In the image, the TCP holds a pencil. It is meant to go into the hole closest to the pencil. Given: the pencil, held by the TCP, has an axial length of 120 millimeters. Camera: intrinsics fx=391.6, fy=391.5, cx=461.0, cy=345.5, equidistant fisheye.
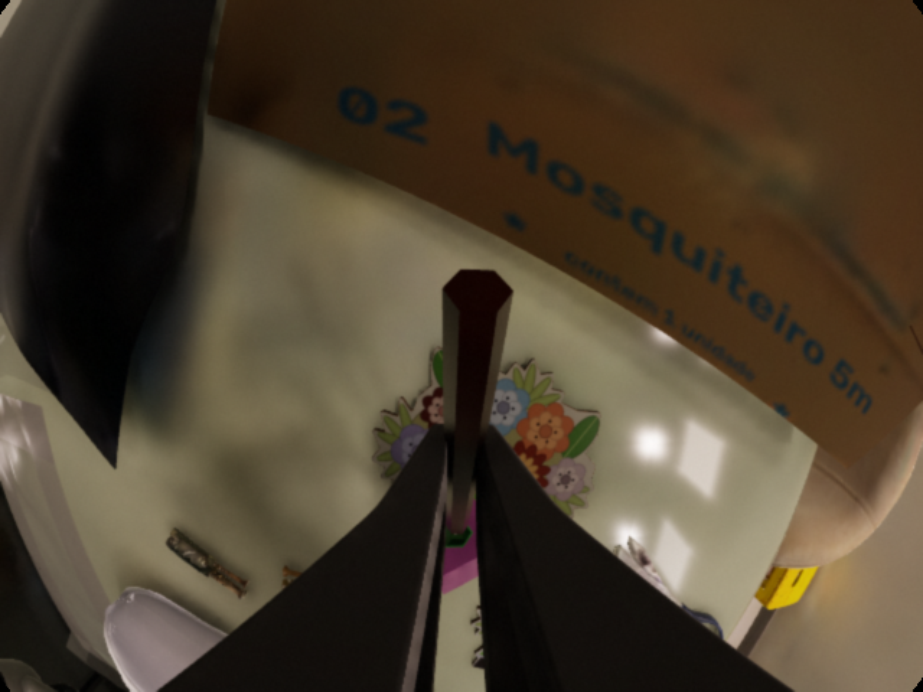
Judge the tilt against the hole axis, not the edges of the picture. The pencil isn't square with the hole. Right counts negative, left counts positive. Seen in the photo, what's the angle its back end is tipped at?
-3°

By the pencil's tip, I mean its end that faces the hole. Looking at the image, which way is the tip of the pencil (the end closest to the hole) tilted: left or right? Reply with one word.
left

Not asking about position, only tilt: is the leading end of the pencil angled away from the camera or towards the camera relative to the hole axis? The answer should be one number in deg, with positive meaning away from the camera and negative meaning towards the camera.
9

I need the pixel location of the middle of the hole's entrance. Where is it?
(454, 533)

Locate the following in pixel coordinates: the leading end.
(456, 533)

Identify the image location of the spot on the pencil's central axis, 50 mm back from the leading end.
(459, 494)

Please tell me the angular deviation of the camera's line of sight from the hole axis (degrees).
20 degrees

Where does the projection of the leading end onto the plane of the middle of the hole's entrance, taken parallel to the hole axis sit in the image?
(456, 534)

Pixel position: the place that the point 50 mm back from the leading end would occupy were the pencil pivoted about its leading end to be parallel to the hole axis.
(445, 469)
